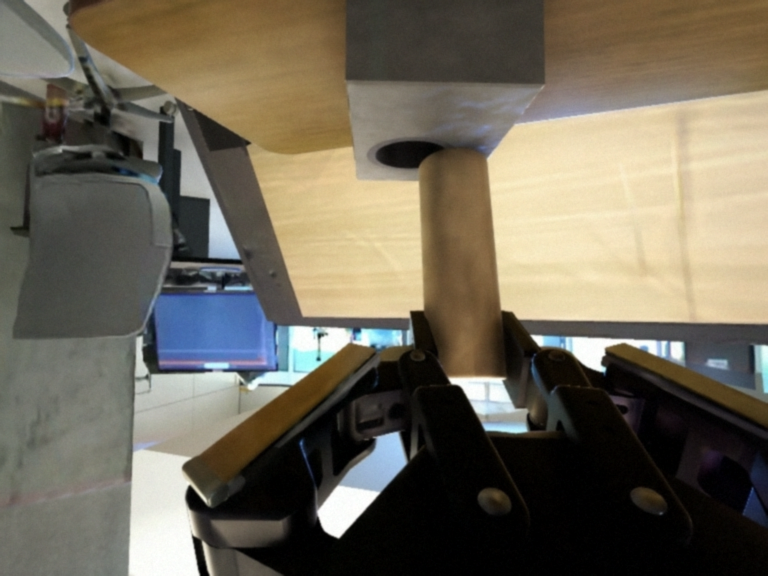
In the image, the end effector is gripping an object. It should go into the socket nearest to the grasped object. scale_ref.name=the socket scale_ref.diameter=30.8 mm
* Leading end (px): (452,167)
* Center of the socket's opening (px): (411,155)
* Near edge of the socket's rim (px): (409,140)
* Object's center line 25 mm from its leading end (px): (455,220)
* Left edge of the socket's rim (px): (375,157)
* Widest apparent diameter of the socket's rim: 73 px
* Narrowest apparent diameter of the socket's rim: 28 px
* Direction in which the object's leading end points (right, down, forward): [-0.01, -0.96, 0.28]
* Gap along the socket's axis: 3.3 mm
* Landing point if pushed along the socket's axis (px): (452,159)
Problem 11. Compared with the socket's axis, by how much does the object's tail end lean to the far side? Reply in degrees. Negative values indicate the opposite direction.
-13
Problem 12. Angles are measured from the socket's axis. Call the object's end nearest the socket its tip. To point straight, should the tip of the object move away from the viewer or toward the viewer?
toward
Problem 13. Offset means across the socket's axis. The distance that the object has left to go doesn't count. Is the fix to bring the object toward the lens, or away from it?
Toward the lens, 6.3 mm.
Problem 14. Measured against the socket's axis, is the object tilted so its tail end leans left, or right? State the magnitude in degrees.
Right, 2°
